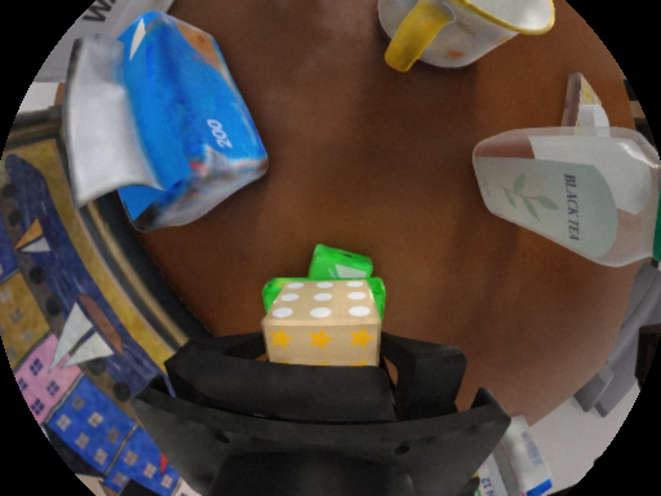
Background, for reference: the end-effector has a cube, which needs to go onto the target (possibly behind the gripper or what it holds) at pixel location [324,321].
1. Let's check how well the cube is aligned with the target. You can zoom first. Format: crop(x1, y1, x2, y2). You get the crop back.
crop(220, 250, 450, 480)
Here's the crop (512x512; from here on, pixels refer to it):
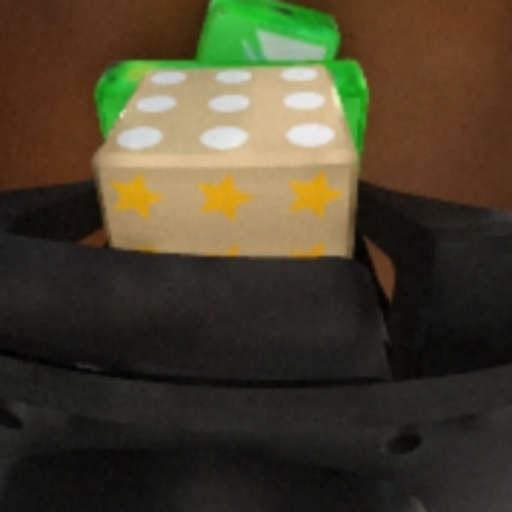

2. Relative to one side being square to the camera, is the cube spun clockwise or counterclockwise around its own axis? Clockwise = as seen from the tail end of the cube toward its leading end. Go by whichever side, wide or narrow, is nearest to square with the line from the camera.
counterclockwise

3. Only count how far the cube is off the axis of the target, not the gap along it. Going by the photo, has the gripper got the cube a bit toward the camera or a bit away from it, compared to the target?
A bit toward the camera, 8.1 mm.

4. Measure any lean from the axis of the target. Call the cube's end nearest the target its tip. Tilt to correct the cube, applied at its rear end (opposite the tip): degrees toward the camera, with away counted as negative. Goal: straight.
-8°

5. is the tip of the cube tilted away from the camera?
yes
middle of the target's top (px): [231, 157]
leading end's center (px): [240, 148]
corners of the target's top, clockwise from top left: [96, 93], [367, 93], [353, 208], [117, 205]
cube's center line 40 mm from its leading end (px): [232, 227]
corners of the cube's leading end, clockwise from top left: [145, 68], [327, 63], [325, 215], [164, 217]
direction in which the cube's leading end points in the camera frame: [0.04, -0.20, 0.98]
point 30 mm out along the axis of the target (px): [226, 223]
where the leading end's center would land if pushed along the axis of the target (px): [240, 138]
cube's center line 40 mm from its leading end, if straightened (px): [233, 245]
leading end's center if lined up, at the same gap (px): [231, 168]
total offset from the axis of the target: 8.4 mm
